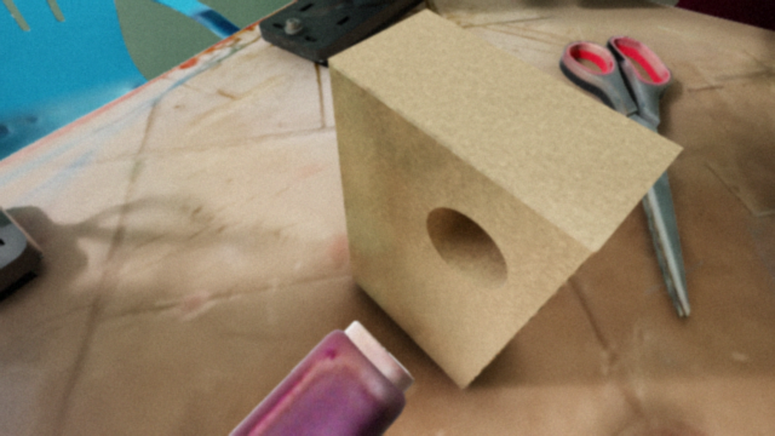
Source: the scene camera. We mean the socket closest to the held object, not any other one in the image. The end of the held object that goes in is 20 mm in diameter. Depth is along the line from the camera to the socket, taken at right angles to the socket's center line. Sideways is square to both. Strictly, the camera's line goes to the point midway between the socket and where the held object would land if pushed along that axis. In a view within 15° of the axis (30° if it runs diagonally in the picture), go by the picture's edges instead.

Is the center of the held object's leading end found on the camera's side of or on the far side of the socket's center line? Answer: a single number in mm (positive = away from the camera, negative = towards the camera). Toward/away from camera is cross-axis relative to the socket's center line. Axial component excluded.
-4
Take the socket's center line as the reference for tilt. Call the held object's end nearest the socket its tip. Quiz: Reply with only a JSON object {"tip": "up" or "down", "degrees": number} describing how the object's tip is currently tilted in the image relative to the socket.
{"tip": "up", "degrees": 3}
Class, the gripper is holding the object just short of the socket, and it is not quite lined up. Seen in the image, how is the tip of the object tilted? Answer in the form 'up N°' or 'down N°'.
up 3°
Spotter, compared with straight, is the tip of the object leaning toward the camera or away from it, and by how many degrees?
Toward the camera, 12°
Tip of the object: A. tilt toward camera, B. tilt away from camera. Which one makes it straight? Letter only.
B
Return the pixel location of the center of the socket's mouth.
(464, 249)
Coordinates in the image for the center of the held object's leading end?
(385, 349)
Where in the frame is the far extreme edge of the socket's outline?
(448, 265)
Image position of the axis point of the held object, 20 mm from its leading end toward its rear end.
(309, 431)
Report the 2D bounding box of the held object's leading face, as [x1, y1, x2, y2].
[356, 319, 415, 380]
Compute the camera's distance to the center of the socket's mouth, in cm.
9.5 cm
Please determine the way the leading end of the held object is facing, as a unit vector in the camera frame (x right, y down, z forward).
[0.70, -0.68, 0.23]
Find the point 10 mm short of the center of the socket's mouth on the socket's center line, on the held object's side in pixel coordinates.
(436, 275)
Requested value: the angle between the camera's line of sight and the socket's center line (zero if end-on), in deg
61 degrees
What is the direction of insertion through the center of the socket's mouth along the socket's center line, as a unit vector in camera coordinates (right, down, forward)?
[0.72, -0.56, 0.41]
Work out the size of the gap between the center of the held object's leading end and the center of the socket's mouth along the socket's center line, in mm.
31 mm
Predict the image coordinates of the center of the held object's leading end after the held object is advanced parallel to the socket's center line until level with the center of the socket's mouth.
(482, 254)
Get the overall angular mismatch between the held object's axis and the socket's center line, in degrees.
12 degrees
